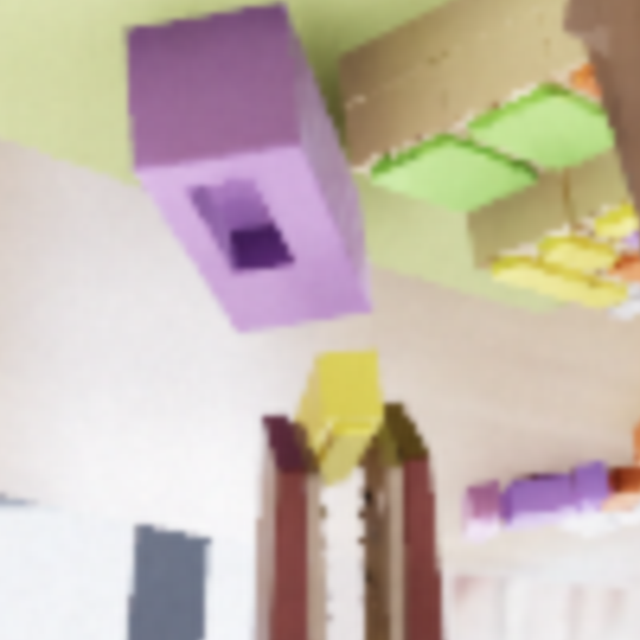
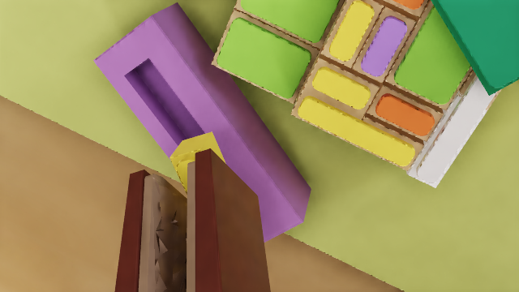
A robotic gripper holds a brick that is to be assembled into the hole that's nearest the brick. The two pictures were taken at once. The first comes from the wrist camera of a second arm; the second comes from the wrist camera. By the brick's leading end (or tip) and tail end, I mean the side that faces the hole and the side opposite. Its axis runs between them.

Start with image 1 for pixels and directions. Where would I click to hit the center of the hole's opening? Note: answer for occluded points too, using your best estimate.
(242, 228)
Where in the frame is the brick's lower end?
(333, 385)
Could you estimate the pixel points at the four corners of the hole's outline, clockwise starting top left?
(183, 189), (252, 178), (296, 263), (233, 273)
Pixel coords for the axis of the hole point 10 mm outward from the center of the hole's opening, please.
(249, 296)
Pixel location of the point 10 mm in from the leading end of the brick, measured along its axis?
(339, 451)
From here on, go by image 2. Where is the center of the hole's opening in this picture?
(174, 117)
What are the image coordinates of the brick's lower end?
(222, 194)
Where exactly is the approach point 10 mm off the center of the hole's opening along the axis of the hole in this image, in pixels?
(161, 130)
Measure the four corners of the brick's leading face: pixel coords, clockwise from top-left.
(182, 140), (212, 131), (261, 245), (232, 251)
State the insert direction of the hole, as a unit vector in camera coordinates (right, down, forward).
[0.19, -0.39, 0.90]
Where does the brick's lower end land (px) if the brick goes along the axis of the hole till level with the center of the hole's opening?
(239, 163)
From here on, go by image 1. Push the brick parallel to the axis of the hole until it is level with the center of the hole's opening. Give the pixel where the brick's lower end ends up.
(319, 268)
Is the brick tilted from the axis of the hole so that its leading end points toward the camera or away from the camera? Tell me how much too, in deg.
Toward, 1 deg
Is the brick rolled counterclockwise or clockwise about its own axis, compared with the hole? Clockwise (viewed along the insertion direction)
Clockwise
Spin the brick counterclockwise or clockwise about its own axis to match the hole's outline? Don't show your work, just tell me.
Counterclockwise
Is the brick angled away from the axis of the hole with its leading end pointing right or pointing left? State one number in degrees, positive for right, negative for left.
0
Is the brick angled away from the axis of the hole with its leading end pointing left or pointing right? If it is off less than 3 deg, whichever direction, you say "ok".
ok
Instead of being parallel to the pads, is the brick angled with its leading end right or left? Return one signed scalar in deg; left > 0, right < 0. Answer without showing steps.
0
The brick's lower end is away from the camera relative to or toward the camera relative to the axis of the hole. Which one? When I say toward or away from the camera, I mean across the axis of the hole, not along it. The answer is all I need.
Away
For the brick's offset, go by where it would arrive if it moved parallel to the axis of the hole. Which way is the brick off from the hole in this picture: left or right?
right
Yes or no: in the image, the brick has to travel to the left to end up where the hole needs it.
Yes
